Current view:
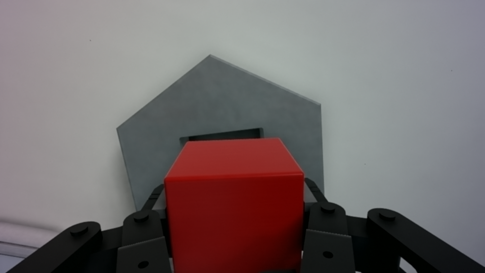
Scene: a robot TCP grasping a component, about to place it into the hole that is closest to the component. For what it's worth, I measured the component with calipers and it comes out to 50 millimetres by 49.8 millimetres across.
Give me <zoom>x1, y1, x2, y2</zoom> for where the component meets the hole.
<zoom>110, 83, 300, 273</zoom>
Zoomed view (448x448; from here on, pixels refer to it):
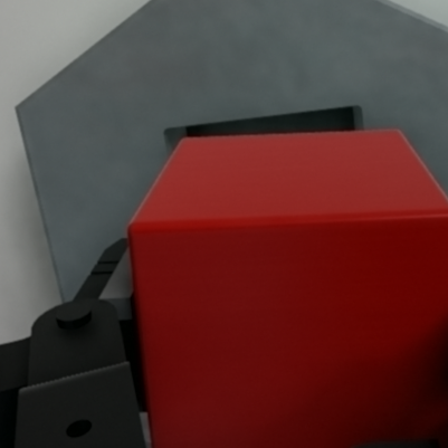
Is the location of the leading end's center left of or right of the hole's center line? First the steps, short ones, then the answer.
Leading end at (295, 233), hole at (275, 209)
Gap along the axis ≈ 24.2 mm
Pushed straight in, it lands at (294, 197)
Its miss has a component of 19.0 px right
Scale that way ≈ 3.63 px/mm
Offset = 19.0 / 3.63 = 5.2 mm
So: right
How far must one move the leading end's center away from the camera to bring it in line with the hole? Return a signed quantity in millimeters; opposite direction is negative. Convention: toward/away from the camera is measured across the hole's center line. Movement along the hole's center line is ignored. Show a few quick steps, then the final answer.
Leading end at (295, 233), hole at (275, 209)
Gap along the axis ≈ 24.2 mm
Pushed straight in, it lands at (294, 197)
Its miss has a component of 12.1 px toward the camera
Scale that way ≈ 3.4 px/mm
Offset = 12.1 / 3.4 = 3.6 mm
So: +3.6
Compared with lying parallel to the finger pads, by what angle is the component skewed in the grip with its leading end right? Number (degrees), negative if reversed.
0
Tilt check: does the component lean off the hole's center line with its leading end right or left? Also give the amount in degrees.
0 degrees
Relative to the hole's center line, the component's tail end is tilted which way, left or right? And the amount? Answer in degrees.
0 degrees
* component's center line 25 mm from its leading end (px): (297, 286)
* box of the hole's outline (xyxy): [162, 104, 378, 306]
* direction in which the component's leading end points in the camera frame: [-0.04, -0.25, 0.97]
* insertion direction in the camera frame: [-0.04, -0.25, 0.97]
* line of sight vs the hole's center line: 22 degrees
